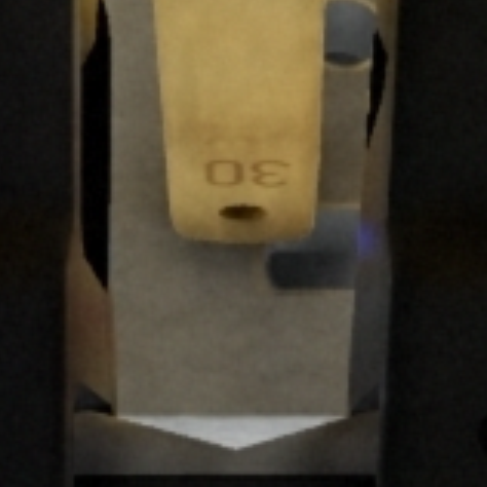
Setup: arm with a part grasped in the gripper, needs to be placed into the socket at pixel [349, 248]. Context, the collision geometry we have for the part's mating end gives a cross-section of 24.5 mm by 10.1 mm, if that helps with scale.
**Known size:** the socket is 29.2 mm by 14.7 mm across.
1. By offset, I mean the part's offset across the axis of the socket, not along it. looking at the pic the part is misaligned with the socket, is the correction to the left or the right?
to the right

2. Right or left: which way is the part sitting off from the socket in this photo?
left

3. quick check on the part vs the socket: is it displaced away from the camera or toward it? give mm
away from the camera, 3 mm
